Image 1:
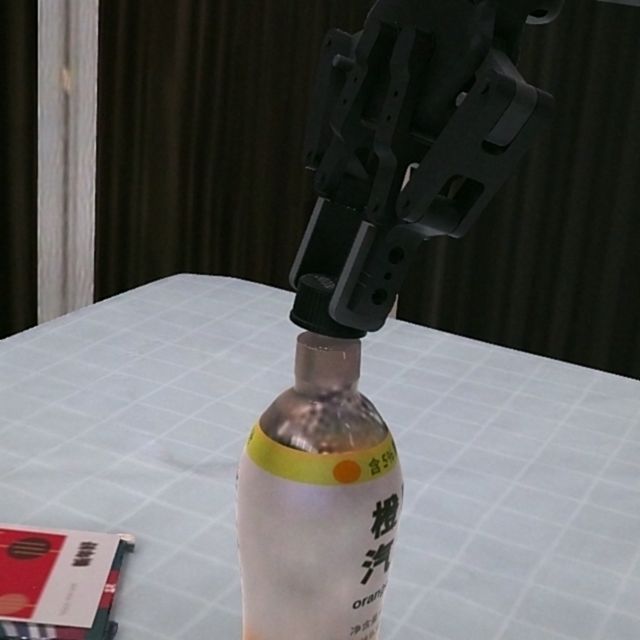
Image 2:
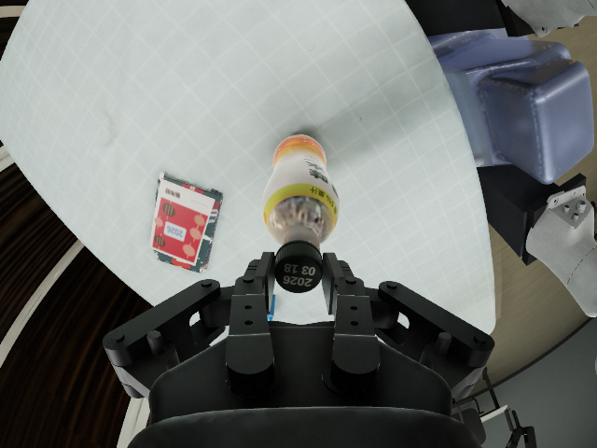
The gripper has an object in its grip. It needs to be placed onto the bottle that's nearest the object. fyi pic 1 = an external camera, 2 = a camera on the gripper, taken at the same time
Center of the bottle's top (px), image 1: (329, 340)
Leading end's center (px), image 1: (327, 325)
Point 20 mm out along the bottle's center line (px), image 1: (332, 291)
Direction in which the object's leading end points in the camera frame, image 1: [-0.21, 0.94, 0.26]
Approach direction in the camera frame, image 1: [-0.07, 0.94, 0.34]
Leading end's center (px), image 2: (298, 260)
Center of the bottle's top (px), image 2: (301, 255)
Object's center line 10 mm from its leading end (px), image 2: (298, 269)
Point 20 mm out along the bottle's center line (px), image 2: (302, 276)
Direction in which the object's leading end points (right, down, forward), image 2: [0.00, -0.41, 0.91]
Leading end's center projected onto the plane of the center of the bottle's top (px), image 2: (298, 255)
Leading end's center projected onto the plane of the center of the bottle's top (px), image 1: (326, 338)
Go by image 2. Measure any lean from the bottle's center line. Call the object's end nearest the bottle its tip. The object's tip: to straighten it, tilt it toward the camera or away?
Toward, by 9°.
